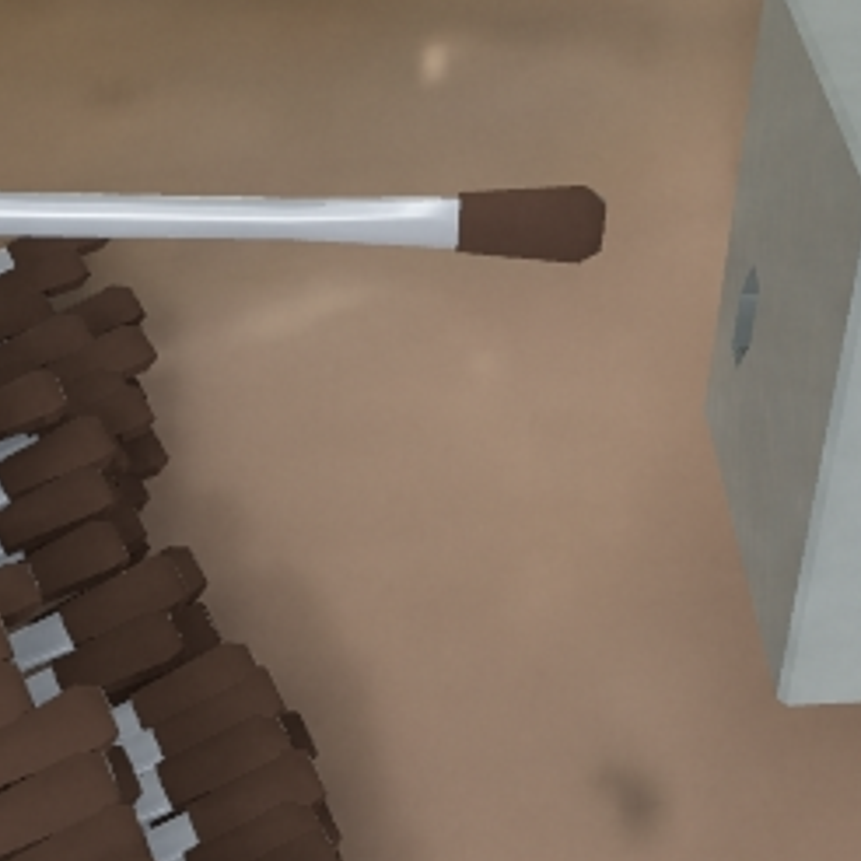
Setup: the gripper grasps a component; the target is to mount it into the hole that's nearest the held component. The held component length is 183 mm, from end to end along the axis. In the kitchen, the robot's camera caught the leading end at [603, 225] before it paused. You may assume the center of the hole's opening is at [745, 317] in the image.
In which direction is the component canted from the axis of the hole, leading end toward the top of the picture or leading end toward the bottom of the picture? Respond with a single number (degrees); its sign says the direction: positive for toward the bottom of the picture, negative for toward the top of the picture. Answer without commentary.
-1
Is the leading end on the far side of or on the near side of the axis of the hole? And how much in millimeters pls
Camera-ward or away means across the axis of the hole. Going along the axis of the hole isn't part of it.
far side, 6.6 mm
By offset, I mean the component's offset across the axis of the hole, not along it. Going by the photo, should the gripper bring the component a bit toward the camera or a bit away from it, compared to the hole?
A bit toward the camera, 6.6 mm.
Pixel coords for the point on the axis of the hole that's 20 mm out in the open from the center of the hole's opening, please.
[447, 311]
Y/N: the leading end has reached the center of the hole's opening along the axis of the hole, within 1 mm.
no
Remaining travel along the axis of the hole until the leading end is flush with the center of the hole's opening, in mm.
9.0 mm
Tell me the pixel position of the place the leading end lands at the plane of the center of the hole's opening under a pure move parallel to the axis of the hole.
[728, 230]
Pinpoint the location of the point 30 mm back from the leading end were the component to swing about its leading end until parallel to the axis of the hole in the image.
[141, 207]
